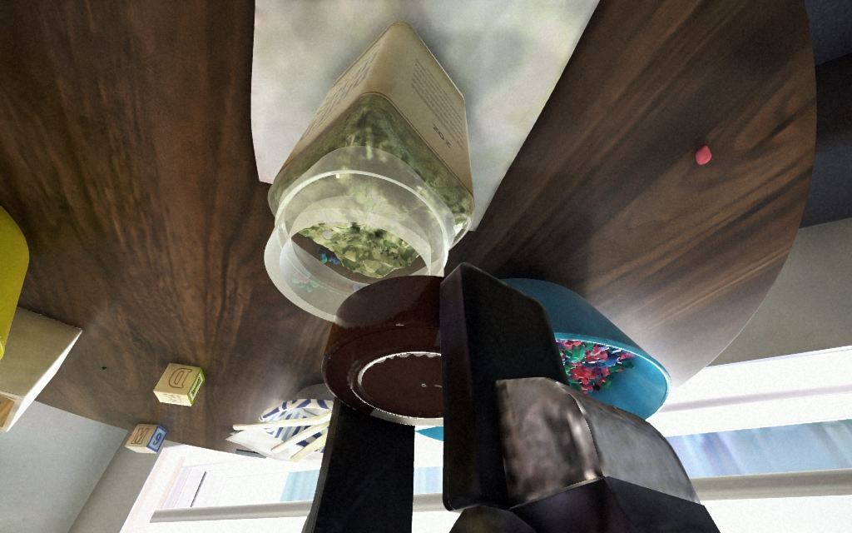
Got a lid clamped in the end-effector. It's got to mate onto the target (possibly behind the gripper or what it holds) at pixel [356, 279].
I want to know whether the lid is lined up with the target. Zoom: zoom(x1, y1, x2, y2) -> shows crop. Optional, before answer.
zoom(150, 3, 680, 533)
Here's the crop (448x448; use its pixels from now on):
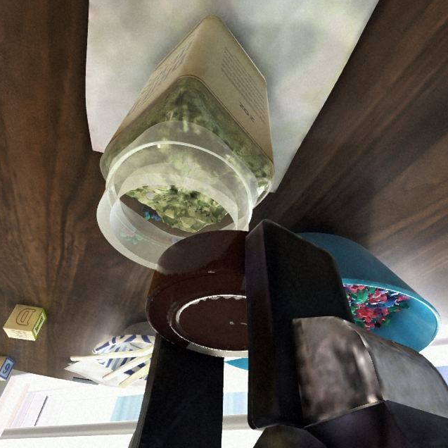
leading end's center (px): (233, 283)
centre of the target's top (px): (174, 233)
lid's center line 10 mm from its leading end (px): (231, 315)
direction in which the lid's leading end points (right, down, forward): [0.04, -0.69, 0.73]
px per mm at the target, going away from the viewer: 2.6
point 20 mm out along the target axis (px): (157, 305)
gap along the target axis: 4 mm
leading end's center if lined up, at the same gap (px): (171, 243)
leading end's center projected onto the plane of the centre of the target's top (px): (233, 273)
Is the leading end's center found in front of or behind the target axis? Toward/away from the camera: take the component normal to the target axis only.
behind
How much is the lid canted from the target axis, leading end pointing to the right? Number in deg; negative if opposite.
0.6
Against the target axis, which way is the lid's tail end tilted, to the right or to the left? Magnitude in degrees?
left, 0.6 deg
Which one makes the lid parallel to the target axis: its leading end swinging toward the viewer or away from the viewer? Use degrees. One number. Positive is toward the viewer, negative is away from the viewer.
3.0
